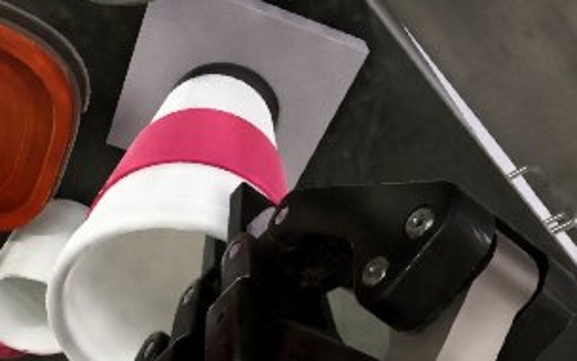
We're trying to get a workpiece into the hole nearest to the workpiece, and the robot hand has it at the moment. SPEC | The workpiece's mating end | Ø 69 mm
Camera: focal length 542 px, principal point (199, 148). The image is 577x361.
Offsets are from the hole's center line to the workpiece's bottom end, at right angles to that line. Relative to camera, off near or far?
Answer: Near
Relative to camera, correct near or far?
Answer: Far
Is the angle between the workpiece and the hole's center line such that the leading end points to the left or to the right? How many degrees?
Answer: Right, 1°
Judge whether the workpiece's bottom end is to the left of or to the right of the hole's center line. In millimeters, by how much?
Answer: Left, 3 mm
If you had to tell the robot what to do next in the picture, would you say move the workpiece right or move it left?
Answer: I'd say move it right.
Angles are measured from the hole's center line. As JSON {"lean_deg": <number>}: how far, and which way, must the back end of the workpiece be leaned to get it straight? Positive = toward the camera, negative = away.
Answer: {"lean_deg": -4}
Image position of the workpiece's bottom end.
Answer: (215, 127)
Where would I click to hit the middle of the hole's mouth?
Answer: (222, 115)
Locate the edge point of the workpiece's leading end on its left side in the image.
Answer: (160, 118)
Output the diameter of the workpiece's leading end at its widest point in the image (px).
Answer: 112 px
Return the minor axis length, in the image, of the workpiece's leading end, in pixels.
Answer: 101 px
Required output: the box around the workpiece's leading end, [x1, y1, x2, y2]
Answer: [160, 74, 271, 176]
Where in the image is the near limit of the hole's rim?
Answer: (230, 62)
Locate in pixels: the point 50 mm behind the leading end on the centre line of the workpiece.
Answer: (206, 168)
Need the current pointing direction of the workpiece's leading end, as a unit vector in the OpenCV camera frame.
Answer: [0.11, -0.45, 0.88]
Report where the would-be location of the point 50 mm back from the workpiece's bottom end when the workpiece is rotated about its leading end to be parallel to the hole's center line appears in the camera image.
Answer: (208, 173)
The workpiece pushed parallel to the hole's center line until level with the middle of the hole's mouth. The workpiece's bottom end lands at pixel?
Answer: (219, 104)
